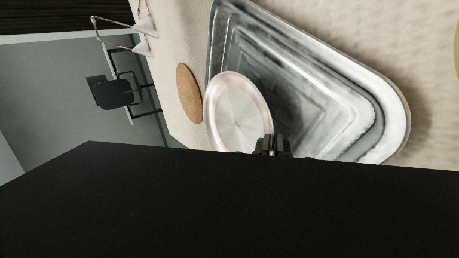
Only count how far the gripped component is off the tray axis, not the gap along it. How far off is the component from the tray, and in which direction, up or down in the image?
18.5 mm down

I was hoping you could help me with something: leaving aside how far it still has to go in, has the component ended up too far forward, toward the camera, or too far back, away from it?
back

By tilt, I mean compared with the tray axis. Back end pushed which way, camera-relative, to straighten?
Away from the camera.

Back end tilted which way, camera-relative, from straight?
Toward the camera.

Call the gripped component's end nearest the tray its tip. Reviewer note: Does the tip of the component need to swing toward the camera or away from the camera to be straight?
The tip needs to swing 8° toward the camera.

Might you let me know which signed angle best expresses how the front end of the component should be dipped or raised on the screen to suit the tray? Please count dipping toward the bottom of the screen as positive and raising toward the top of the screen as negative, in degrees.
-3°

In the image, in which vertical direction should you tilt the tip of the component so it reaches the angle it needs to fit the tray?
Up

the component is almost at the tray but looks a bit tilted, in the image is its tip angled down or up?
its tip is angled down.
